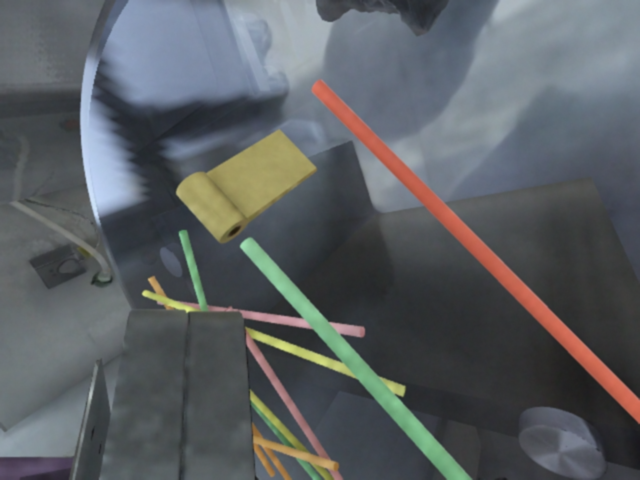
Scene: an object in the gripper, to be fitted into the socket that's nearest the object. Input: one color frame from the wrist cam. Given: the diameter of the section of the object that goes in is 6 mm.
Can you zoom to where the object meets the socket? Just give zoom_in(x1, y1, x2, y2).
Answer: zoom_in(200, 200, 300, 300)
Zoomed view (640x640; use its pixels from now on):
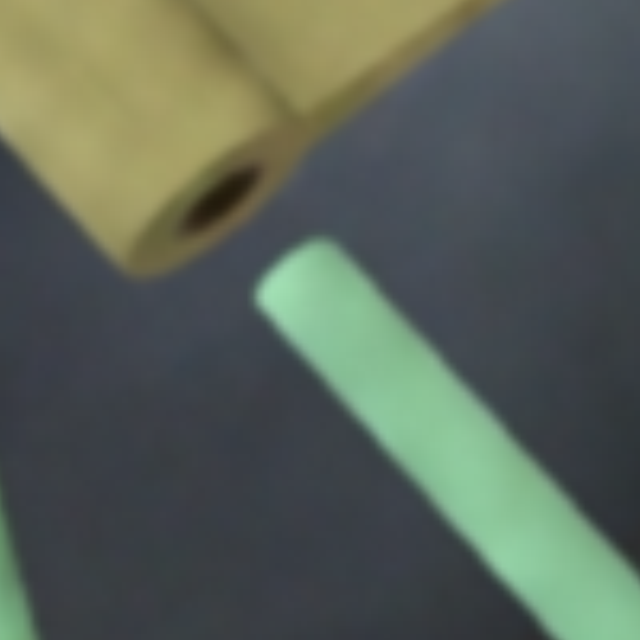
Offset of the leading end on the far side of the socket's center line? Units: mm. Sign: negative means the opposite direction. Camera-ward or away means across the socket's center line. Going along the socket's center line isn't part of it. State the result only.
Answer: -5.5
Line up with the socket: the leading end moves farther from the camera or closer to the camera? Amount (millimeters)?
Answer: Farther, 5.5 mm
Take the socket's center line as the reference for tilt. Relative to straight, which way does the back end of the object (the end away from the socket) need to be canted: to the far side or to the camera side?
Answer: Far side
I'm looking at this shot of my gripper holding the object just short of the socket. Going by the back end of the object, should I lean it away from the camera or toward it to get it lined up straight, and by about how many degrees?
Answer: Away from the camera, 8°
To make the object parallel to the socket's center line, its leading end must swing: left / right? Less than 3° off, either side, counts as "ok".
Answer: ok
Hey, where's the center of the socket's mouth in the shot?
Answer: (220, 200)
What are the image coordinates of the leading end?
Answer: (295, 272)
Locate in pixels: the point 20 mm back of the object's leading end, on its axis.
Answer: (502, 502)
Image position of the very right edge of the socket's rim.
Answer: (259, 167)
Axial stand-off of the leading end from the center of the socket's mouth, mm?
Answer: 8.3 mm
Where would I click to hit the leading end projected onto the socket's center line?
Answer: (302, 291)
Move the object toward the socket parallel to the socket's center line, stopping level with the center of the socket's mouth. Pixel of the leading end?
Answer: (209, 177)
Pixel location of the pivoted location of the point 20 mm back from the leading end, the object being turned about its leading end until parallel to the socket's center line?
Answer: (507, 507)
